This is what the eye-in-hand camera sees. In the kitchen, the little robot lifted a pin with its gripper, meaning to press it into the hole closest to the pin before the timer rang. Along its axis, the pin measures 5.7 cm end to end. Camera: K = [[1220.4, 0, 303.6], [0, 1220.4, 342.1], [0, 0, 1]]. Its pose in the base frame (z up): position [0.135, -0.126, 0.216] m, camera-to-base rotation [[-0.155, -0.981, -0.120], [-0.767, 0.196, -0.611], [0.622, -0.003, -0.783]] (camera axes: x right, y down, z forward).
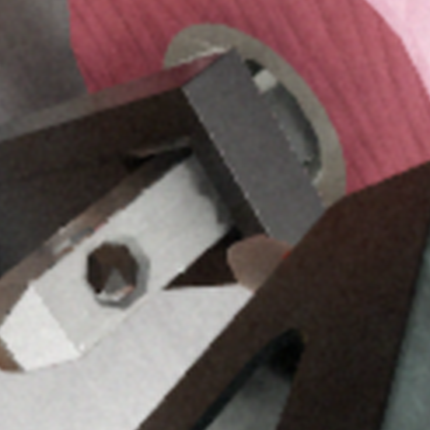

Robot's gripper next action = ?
Swing the pin's tail end 10° toward the top of the picture and 15° further from the camera, pivoting on its leading end. Then push it straight in.
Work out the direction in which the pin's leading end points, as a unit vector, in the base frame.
[0.16, -0.27, -0.95]
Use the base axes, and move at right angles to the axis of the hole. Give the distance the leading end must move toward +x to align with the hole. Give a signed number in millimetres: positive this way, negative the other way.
-0.4
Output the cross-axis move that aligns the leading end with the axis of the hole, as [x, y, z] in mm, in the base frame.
[-0.4, -0.3, 0.0]
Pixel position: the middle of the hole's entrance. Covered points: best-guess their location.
(116, 270)
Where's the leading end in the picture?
(237, 254)
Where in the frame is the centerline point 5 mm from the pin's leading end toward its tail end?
(255, 262)
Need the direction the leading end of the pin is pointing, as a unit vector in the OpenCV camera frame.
[-0.41, -0.21, 0.89]
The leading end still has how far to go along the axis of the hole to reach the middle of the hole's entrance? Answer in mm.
25.4 mm
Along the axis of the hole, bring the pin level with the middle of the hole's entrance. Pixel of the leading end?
(114, 267)
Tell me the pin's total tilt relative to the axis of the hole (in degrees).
19
